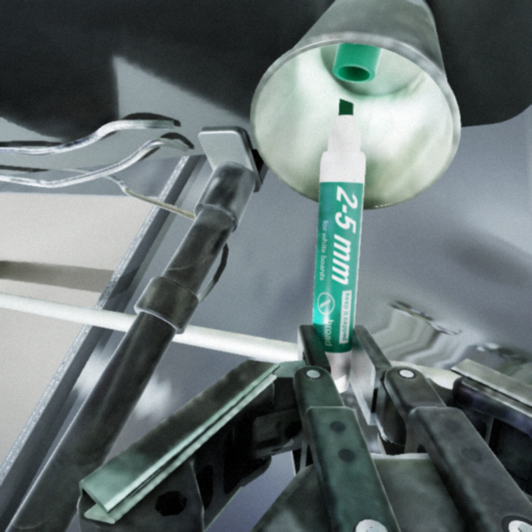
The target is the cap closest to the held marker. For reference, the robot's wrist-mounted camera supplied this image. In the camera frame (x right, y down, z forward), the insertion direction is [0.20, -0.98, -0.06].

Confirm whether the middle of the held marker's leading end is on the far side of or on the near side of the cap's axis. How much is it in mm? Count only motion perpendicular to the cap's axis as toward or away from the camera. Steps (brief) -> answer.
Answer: Leading end at (345, 98), cap at (353, 73)
Gap along the axis ≈ 11.4 mm
Pushed straight in, it lands at (351, 67)
Its miss has a component of 5.7 px to the near side
Scale that way ≈ 1.21 px/mm
Offset = 5.7 / 1.21 = 4.7 mm
=> Near side, 4.7 mm
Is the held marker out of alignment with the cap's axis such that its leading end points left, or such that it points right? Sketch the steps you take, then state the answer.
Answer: Leading end at (345, 98)
50 mm back along its center line: (336, 233)
If it were straight, that would be at (317, 230)
The difference has a component of 20.3 px right
At about 2.62 px/mm, that's 20.3 / 2.62 = 7.7 mm
Its tail end leans asin(7.7 / 50) = 9° that way, so its leading end points left
=> Left
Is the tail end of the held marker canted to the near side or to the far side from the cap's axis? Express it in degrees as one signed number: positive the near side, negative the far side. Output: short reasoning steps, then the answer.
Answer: If it were straight, the held marker would be seen about 69° from end-on
It's seen about 76° from end-on
Its tail end leans 76 - 69 = 7° to the far side, so its leading end points to the near side
=> -7
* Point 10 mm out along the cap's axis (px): (348, 100)
